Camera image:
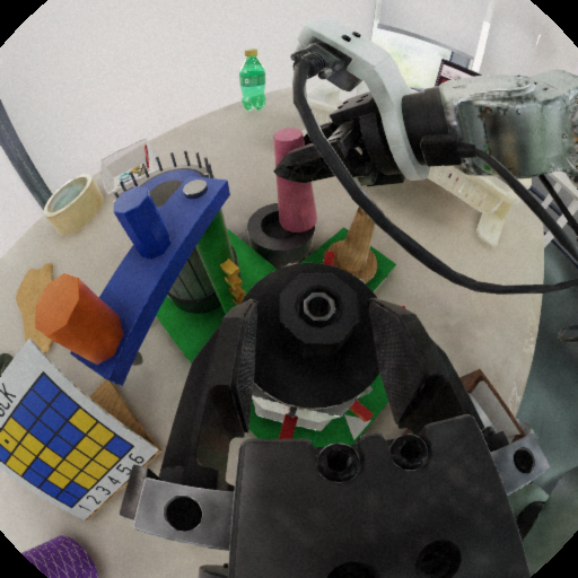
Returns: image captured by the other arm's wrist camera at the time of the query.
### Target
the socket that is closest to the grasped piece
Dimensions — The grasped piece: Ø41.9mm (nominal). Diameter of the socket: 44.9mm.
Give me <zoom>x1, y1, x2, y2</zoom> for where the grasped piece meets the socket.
<zoom>220, 110, 380, 270</zoom>
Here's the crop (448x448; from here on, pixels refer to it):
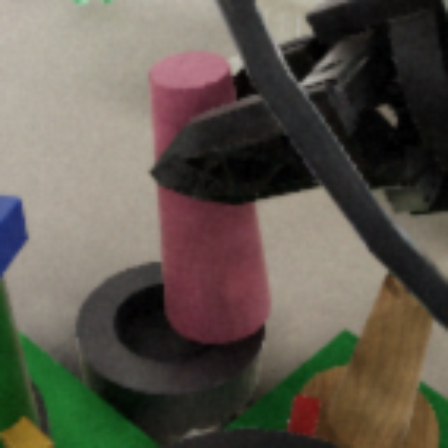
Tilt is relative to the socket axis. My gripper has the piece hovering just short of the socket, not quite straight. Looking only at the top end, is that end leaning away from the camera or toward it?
Toward the camera.
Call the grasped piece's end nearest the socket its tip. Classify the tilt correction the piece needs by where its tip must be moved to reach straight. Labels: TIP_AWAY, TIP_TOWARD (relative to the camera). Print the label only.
TIP_TOWARD
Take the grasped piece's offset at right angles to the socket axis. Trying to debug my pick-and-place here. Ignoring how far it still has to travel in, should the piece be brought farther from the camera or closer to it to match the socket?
Closer
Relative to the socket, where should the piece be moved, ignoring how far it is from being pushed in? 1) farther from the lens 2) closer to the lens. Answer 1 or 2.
2
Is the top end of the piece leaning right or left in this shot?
Left.
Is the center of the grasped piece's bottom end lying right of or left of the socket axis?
Right
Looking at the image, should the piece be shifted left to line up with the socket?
Yes
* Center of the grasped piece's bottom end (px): (218, 303)
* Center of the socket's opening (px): (170, 320)
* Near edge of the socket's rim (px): (168, 362)
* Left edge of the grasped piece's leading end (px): (165, 306)
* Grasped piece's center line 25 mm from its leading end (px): (213, 257)
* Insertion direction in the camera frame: [-0.01, 0.51, 0.86]
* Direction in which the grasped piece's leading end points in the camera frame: [0.11, 0.46, 0.88]
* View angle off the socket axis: 45°
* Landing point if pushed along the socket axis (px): (217, 316)
